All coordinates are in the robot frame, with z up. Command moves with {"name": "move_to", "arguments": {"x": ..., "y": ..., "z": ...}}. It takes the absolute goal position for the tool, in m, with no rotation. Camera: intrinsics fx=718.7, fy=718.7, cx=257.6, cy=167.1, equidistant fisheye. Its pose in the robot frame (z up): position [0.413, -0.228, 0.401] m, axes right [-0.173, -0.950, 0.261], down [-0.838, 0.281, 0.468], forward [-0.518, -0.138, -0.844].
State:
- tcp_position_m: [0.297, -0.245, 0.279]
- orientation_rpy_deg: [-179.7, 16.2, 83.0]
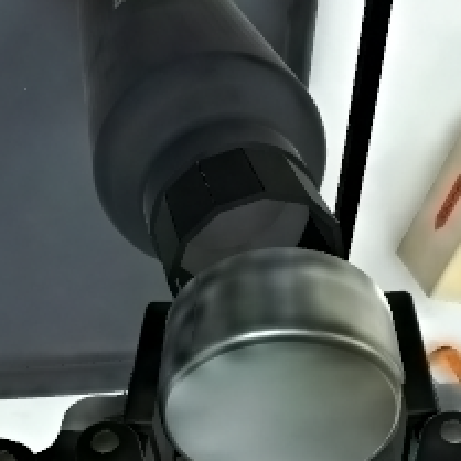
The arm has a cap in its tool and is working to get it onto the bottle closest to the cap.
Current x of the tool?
0.297 m
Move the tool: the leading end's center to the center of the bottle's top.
{"name": "move_to", "arguments": {"x": 0.300, "y": -0.246, "z": 0.259}}
